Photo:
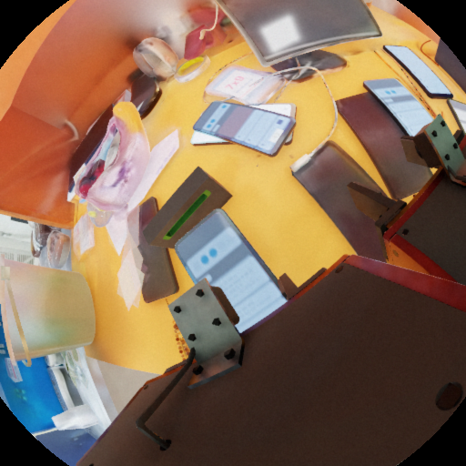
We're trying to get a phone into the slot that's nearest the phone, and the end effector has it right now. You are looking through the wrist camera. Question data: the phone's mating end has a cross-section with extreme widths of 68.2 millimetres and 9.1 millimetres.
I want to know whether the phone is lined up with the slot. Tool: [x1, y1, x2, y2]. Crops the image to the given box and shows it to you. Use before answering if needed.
[90, 100, 310, 320]
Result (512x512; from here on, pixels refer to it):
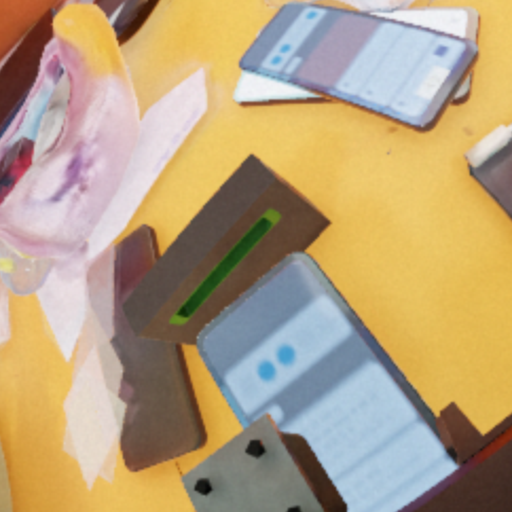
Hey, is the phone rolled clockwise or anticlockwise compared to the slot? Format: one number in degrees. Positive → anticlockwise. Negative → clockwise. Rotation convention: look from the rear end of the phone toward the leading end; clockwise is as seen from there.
-6
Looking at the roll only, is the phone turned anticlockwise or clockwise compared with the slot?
clockwise
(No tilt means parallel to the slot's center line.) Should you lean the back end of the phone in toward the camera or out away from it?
toward
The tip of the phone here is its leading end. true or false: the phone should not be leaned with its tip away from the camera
false
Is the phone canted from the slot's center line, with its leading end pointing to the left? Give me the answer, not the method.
no
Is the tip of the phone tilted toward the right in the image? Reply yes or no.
yes
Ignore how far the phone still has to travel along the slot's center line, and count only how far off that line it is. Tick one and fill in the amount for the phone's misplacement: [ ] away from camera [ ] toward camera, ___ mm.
Toward camera, 16.3 mm
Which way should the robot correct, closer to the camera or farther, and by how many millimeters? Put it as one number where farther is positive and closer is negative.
+16.3 mm
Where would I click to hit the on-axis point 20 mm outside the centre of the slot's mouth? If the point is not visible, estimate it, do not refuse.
x=242, y=296
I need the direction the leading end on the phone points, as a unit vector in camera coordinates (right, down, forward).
[-0.56, -0.75, 0.35]
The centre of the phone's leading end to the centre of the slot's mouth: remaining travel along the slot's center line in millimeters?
30.3 mm
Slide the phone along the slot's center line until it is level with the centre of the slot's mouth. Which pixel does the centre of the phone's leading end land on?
x=215, y=251
